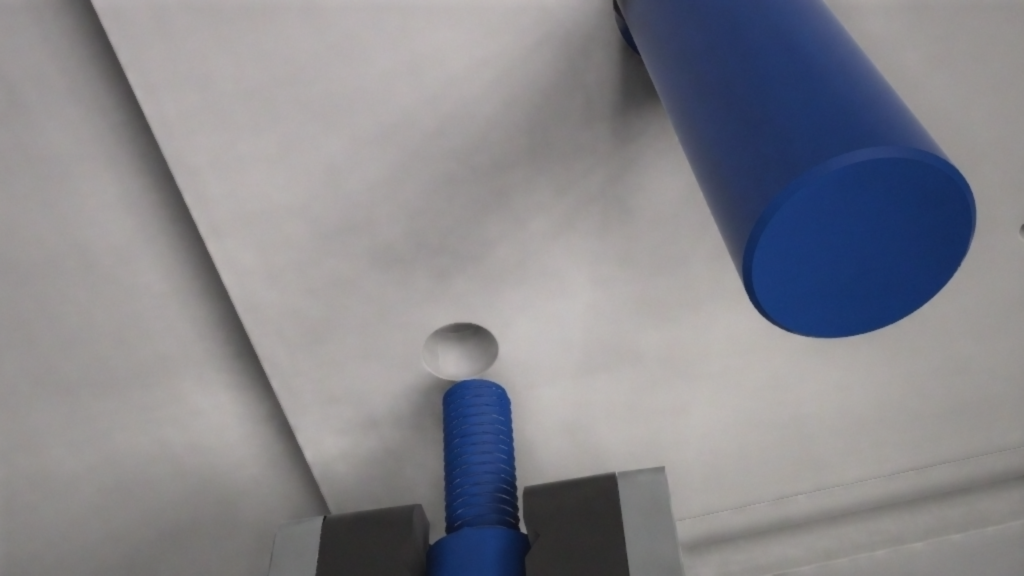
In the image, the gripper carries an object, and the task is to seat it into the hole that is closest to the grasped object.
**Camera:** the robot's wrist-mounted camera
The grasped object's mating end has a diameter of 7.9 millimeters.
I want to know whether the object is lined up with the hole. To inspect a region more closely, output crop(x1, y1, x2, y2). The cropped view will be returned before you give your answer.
crop(330, 196, 710, 576)
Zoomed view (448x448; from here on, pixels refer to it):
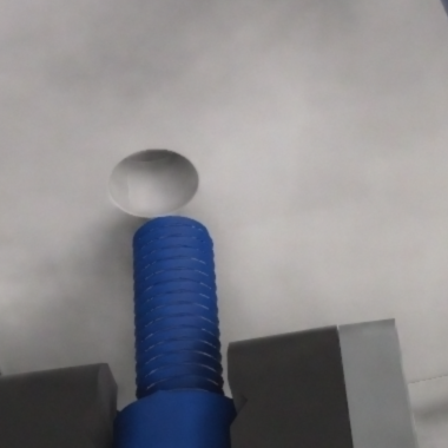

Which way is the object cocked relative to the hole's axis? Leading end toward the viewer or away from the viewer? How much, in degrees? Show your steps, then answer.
Leading end at (172, 240)
20 mm back along its center line: (181, 424)
If it were straight, that would be at (192, 401)
The difference has a component of 23.9 px away from the viewer
At about 7.31 px/mm, that's 23.9 / 7.31 = 3.3 mm
Its tail end leans asin(3.3 / 20) = 9° that way, so its leading end points toward the viewer
=> 9 degrees toward

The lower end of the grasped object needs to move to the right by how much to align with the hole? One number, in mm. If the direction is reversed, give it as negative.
-1.2

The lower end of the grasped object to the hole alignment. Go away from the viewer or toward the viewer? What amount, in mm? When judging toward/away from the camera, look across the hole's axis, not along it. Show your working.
Leading end at (172, 240), hole at (153, 184)
Gap along the axis ≈ 4.6 mm
Pushed straight in, it lands at (168, 208)
Its miss has a component of 25.0 px away from the viewer
Scale that way ≈ 7.4 px/mm
Offset = 25.0 / 7.4 = 3.4 mm
=> 3.4 mm toward

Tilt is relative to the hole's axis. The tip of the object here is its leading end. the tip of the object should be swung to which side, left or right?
left

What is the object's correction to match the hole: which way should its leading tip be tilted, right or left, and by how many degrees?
Left, 3 degrees
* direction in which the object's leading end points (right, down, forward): [-0.06, -0.74, 0.67]
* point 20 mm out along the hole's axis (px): (170, 336)
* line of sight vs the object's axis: 54 degrees
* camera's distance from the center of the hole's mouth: 13.0 cm
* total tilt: 10 degrees
